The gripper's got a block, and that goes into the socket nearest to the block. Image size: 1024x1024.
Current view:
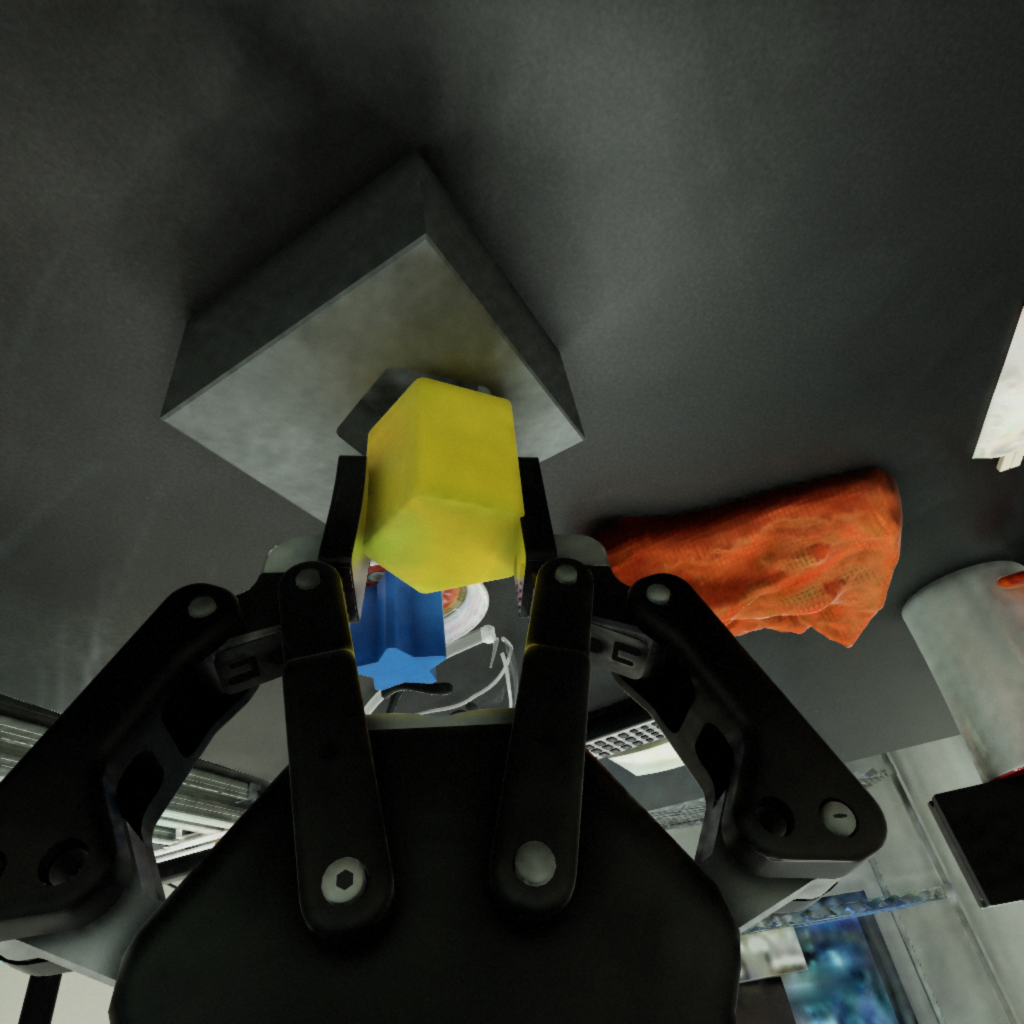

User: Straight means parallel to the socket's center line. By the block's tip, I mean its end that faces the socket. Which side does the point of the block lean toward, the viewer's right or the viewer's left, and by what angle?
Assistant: The viewer's right, 3.5°
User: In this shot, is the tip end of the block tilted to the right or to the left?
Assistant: It's tilted to the right.
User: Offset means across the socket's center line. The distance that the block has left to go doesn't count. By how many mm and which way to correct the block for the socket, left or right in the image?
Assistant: 6.7 mm left
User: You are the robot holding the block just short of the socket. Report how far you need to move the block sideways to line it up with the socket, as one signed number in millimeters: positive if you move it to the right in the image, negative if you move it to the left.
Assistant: -6.7 mm
